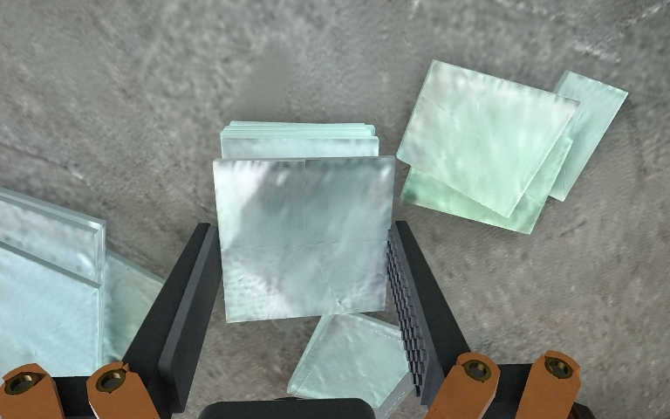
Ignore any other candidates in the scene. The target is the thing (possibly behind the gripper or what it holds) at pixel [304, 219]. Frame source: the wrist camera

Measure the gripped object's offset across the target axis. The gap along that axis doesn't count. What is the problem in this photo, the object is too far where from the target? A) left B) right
B

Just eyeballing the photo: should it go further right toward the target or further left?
It should go further left.

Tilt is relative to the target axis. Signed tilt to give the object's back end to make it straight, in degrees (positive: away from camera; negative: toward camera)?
+5°

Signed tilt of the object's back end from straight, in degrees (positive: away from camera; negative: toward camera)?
-5°
